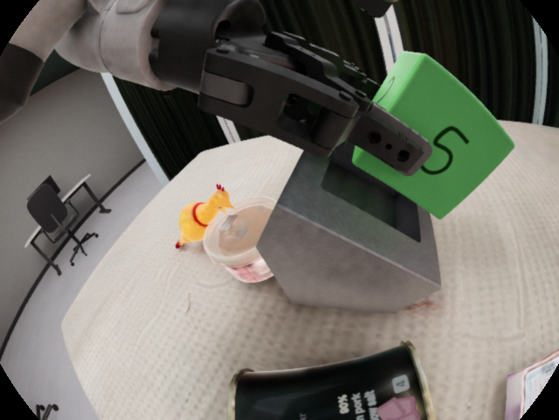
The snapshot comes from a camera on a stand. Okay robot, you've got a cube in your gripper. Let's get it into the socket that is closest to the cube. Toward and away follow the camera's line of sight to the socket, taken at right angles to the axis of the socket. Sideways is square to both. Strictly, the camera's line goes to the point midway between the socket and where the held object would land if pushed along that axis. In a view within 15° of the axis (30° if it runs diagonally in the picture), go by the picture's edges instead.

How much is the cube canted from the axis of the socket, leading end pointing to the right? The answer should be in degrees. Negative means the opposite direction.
-1
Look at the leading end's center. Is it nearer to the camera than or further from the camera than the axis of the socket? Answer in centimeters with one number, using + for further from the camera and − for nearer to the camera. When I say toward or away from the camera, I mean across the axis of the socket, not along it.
1.03
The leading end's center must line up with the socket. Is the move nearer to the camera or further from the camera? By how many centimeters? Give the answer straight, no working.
1.03 cm nearer
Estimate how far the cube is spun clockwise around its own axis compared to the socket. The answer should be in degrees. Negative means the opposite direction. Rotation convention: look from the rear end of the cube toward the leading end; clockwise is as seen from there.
-1
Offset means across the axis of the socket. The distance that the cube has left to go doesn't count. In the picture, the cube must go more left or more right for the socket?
More left
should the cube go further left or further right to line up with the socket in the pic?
further left
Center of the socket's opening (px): [378, 182]
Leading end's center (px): [398, 164]
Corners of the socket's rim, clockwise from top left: [336, 133], [412, 179], [424, 246], [320, 188]
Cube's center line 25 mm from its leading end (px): [419, 138]
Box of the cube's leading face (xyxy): [351, 119, 443, 224]
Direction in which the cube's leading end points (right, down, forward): [-0.32, 0.59, 0.74]
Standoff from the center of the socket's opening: 1.57 cm
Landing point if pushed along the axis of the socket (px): [385, 180]
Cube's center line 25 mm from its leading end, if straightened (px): [419, 138]
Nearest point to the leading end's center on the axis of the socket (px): [391, 166]
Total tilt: 1 deg
